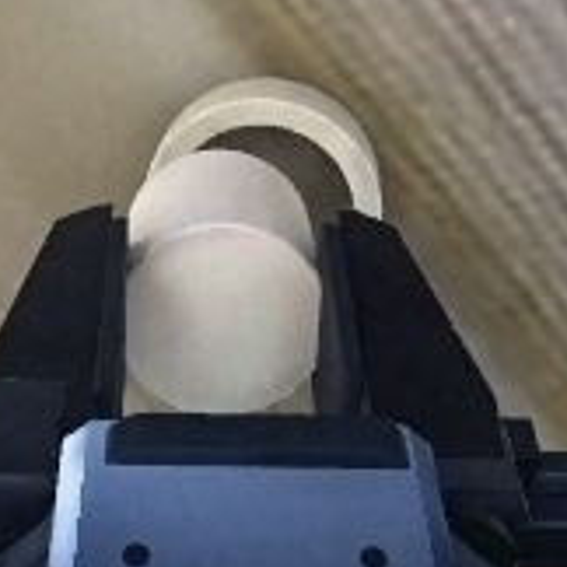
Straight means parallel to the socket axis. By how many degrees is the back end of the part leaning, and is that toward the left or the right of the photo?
7°, toward the right.

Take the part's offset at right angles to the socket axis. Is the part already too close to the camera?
Yes

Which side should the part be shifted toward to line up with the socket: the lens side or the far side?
the far side

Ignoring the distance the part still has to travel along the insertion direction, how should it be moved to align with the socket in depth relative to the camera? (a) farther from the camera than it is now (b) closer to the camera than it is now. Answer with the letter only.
a

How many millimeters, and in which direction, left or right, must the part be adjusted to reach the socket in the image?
6.2 mm, right

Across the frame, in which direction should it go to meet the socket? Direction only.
right

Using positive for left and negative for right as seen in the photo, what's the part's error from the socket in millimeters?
+6.2 mm
